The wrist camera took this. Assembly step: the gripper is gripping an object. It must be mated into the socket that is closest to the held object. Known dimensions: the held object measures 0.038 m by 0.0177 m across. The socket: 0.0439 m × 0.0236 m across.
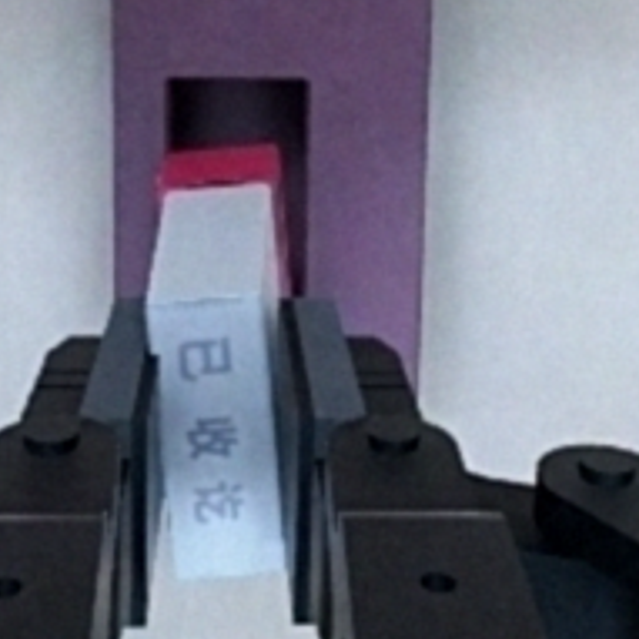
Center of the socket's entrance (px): x=236, y=208
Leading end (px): x=232, y=264
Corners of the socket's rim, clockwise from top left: x=164, y=76, x=310, y=78, x=305, y=334, x=164, y=334
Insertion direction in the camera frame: [-0.06, -0.17, 0.98]
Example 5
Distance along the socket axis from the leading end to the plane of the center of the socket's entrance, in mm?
Unclear from nearly end-on: probably 0 to 15 mm. A look from the side would help.
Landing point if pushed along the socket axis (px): x=233, y=249
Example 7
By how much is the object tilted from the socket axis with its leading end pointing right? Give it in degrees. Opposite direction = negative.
1
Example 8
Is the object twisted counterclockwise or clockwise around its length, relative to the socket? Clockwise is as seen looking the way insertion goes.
Counterclockwise
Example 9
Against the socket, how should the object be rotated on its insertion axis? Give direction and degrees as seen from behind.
Clockwise 6°
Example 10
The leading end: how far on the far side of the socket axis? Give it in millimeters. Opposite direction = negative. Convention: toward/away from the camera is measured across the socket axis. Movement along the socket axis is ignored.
7.1
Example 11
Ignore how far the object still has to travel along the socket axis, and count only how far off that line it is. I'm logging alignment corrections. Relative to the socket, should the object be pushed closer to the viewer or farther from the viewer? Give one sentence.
It should be pushed closer to the viewer.
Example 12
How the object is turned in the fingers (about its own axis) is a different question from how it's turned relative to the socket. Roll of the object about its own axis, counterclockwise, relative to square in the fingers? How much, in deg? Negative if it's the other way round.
6
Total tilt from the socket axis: 1°
